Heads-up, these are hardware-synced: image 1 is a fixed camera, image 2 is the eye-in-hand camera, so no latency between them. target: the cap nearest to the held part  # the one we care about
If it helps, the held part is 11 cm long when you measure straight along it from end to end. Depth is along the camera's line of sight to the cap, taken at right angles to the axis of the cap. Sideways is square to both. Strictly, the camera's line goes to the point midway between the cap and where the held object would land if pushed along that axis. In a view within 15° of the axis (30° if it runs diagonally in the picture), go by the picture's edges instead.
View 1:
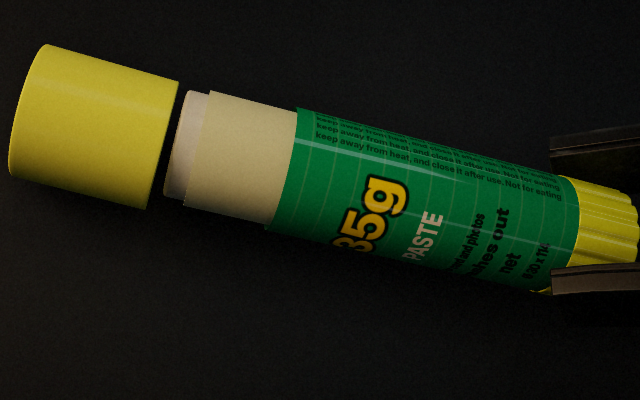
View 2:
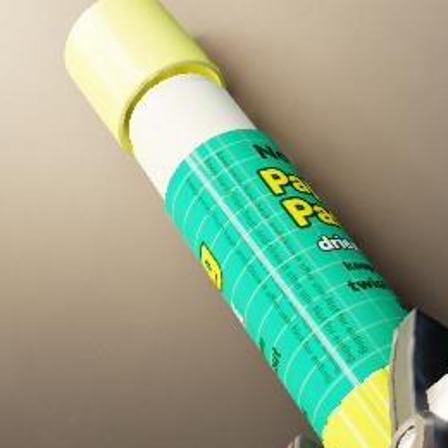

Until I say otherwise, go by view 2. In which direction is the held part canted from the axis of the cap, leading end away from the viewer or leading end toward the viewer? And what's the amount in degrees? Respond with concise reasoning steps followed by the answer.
If it were straight, the held part would be seen about 50° from end-on
It's seen about 47° from end-on
Its back end leans 50 - 47 = 3° toward the viewer, so its leading end points away from the viewer
Final answer: Away, 3°

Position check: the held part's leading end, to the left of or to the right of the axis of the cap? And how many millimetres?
Left, 0.3 mm

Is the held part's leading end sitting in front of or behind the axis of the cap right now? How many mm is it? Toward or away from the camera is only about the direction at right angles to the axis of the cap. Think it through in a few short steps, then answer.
View 2: leading end at [174, 115], cap at [173, 112]
View 1: leading end at [174, 142], cap at [162, 146]
Let g be the gap along the axis, d the offset away from view 2's camera, and s the offset to the right in view 2
s ≈ -0.3 mm
In view 2 it looks 0.7 mm out along the axis: 0.76 g + 0.64 d = 0.7
In view 1 it looks -1.5 mm across the axis (down is positive): 0.86 d - 0.5 s = -1.5
Solving: g = 2.5 mm, d = -1.9 mm
Final answer: In front, 1.9 mm

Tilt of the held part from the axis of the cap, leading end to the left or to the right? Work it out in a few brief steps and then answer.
Leading end at [174, 115]
50 mm back along its center line: [277, 255]
If it were straight, that would be at [285, 255]
The difference has a component of 6.3 px to the left
At about 4.55 px/mm, that's 6.3 / 4.55 = 1.4 mm
Its back end leans asin(1.4 / 50) = 2° that way, so its leading end points to the right
Final answer: Right
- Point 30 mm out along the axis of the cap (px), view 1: [287, 179]
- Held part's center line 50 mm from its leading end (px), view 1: [381, 193]
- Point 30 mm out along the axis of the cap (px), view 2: [237, 192]
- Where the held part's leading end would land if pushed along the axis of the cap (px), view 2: [169, 109]
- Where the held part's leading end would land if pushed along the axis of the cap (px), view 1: [164, 139]
